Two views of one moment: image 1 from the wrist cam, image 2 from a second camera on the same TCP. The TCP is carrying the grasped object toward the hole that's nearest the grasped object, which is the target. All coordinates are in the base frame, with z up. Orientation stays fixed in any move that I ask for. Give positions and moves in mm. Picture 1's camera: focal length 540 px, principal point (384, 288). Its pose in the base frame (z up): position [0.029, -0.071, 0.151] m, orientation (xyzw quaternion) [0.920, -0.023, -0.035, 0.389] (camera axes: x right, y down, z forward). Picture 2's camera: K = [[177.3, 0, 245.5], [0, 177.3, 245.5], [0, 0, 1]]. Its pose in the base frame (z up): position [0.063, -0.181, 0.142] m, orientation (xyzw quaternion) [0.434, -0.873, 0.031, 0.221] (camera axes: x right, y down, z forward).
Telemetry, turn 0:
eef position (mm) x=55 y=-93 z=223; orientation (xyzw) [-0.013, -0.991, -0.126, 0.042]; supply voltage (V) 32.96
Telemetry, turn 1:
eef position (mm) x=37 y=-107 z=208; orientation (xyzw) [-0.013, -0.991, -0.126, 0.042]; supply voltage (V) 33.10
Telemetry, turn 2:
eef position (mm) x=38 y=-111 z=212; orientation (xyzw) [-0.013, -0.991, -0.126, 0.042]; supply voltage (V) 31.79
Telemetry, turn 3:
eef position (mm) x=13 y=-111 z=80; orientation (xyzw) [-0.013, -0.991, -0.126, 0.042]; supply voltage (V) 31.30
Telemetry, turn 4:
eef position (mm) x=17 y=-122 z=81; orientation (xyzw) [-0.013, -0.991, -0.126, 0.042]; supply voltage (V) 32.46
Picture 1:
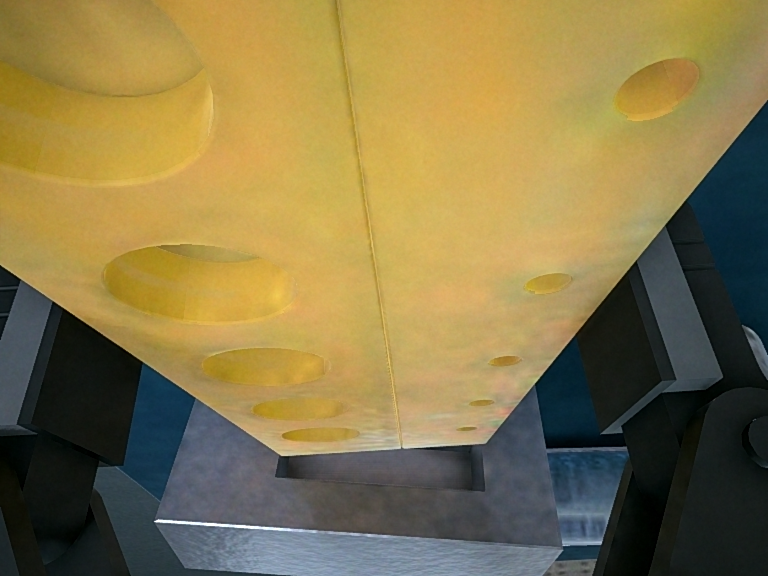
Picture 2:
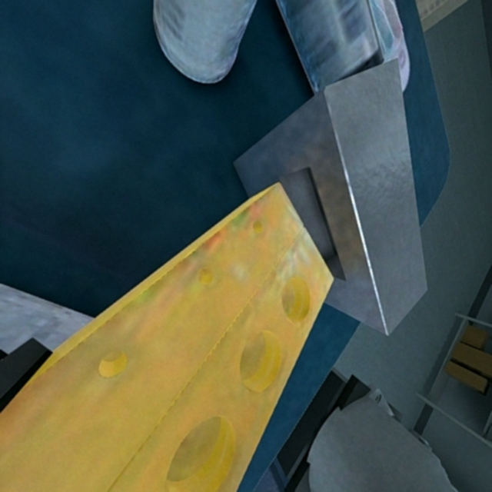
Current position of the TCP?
x=17 y=-122 z=81

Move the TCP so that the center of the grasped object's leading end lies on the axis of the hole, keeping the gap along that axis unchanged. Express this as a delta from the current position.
x=1 y=0 z=8
